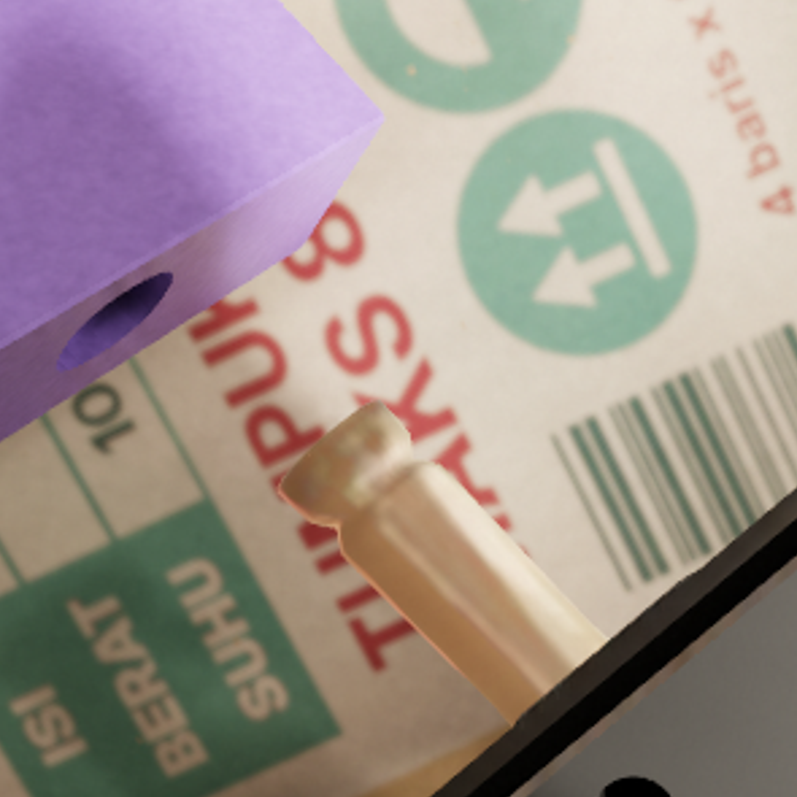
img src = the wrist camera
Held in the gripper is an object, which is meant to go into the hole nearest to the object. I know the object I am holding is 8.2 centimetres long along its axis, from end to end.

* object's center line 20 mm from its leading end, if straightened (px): (456, 575)
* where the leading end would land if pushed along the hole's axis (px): (164, 278)
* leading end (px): (325, 442)
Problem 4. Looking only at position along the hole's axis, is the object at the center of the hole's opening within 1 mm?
no
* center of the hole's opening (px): (115, 321)
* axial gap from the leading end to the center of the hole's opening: 0.0235 m
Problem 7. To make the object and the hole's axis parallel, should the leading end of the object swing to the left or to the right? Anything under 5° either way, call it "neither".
neither
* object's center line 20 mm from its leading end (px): (455, 575)
